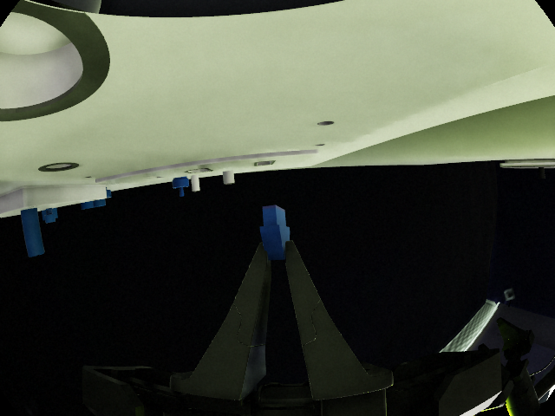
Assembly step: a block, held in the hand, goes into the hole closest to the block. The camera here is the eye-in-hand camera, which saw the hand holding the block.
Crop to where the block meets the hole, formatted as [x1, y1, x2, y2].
[170, 120, 360, 310]
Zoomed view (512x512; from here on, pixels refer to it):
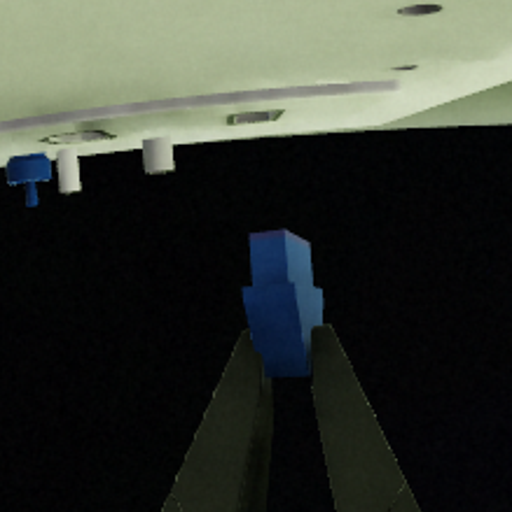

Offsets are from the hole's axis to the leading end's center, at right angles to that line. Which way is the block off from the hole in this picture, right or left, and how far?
Right, 2.9 mm

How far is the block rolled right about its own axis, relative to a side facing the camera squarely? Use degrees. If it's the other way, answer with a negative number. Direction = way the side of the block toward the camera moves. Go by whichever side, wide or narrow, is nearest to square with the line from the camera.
-16

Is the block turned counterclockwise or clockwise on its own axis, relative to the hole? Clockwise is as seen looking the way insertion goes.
Counterclockwise

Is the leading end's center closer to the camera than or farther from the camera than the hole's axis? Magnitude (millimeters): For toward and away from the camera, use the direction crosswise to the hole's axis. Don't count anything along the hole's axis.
Hard to tell from this view: probably between 22.0 mm closer and 1.0 mm closer. A closer look or another angle would help.

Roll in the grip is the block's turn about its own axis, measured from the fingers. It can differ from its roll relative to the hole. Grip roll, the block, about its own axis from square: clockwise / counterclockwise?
Counterclockwise

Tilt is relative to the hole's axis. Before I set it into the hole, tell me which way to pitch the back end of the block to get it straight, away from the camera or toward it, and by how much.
Away from the camera by 15°

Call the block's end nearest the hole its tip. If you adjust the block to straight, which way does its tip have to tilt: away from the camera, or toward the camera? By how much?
Toward the camera, 15 degrees

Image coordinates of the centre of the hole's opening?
(254, 118)

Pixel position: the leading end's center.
(281, 238)

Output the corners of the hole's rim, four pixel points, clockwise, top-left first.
(237, 114), (276, 111), (269, 121), (235, 124)

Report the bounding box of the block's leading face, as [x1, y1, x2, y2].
[248, 229, 309, 246]

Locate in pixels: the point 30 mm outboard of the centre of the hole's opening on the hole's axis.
(268, 261)

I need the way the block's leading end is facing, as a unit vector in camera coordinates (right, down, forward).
[-0.08, -0.98, 0.16]

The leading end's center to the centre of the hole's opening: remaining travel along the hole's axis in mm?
24.2 mm

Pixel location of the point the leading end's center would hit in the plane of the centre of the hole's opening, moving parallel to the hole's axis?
(268, 110)
